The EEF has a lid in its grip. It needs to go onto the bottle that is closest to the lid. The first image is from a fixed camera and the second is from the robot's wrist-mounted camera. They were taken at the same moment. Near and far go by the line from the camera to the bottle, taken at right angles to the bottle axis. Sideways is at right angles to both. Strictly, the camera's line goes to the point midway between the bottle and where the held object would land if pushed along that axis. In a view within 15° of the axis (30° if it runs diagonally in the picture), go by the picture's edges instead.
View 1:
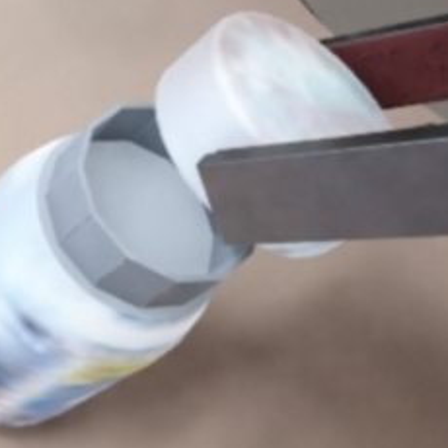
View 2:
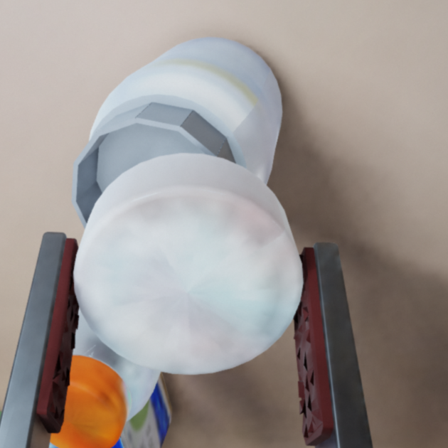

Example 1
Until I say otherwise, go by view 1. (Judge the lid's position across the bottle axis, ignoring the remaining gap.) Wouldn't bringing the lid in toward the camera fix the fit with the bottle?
Yes
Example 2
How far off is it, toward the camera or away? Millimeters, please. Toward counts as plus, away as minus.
-14.0 mm
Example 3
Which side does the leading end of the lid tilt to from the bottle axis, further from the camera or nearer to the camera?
nearer
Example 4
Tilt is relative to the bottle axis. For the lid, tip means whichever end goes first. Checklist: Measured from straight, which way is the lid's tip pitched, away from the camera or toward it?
The tip is pitched 12° toward the camera.
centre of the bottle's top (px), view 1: [170, 188]
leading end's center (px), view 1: [246, 156]
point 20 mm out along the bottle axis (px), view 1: [221, 145]
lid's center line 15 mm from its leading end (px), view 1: [296, 117]
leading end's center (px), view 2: [187, 245]
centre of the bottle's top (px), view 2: [148, 200]
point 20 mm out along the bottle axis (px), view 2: [125, 233]
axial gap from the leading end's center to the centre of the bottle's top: 10.1 mm
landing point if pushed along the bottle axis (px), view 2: [195, 227]
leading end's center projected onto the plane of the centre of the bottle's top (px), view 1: [220, 176]
